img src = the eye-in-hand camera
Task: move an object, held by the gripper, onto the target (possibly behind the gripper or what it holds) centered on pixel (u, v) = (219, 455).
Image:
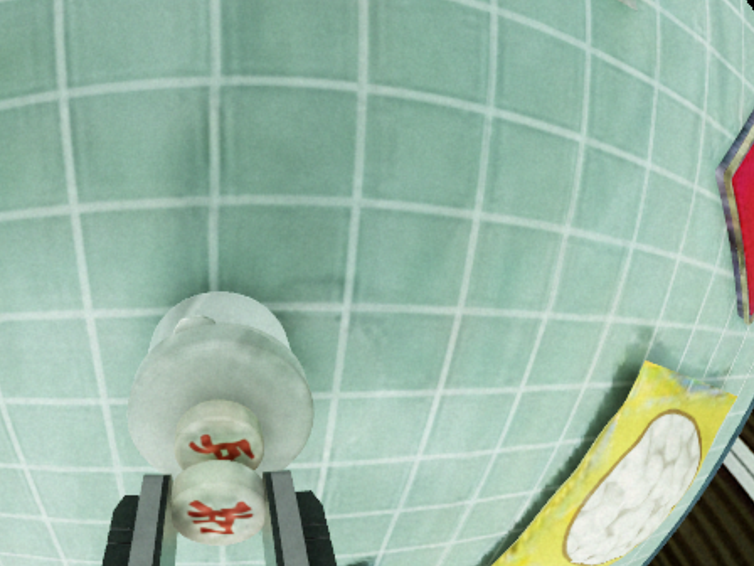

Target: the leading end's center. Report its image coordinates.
[218, 490]
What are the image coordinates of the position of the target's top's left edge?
[173, 455]
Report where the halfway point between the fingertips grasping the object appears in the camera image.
[218, 515]
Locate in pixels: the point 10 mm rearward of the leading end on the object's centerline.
[218, 520]
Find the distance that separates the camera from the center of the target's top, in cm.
12.3 cm
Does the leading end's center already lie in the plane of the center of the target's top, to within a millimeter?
No
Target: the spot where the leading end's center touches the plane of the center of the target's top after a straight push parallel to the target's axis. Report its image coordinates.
[217, 467]
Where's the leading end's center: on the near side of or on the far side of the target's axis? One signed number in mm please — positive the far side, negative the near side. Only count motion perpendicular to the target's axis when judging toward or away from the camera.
4.5
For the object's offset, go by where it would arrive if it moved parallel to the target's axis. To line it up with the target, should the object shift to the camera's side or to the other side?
the camera's side
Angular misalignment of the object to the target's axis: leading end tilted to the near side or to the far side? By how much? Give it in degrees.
Near side, 1°
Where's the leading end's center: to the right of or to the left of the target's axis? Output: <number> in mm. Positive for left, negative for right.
0.4
